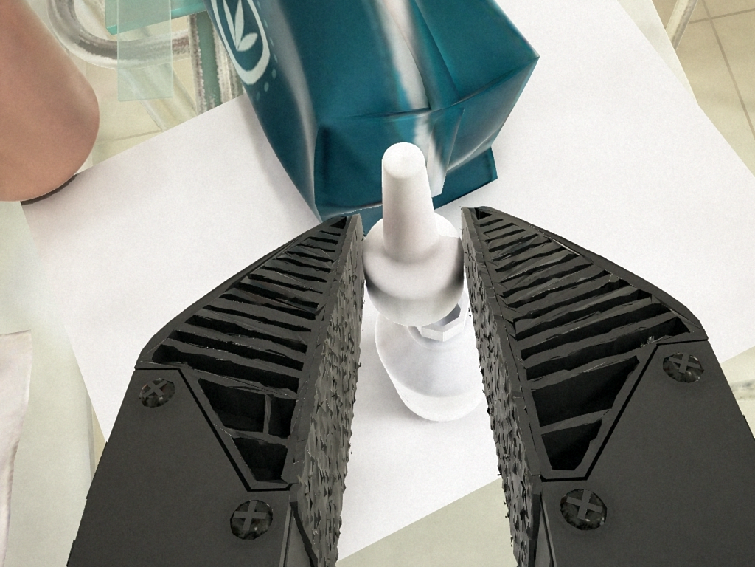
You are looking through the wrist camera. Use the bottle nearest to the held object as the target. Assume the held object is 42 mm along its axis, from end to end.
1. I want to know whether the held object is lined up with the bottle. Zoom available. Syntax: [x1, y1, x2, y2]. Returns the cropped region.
[280, 130, 590, 440]
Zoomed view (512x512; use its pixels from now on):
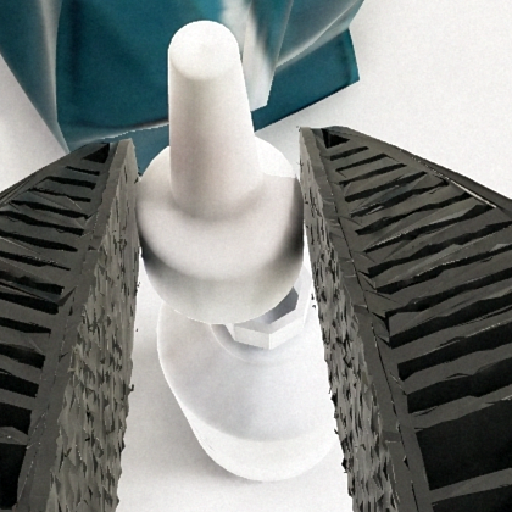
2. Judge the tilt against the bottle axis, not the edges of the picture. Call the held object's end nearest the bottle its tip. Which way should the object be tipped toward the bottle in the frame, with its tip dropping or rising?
rising
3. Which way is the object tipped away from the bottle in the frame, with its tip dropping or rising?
dropping
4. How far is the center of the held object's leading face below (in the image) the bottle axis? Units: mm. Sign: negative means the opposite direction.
3.6
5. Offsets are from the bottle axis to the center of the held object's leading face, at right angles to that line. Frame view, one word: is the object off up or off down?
down
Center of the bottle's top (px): (263, 286)
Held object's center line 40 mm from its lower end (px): (203, 59)
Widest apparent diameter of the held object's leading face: 159 px
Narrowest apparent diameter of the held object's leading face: 142 px
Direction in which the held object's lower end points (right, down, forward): [0.09, 0.43, 0.90]
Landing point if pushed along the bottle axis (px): (231, 310)
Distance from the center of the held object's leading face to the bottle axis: 6.0 mm
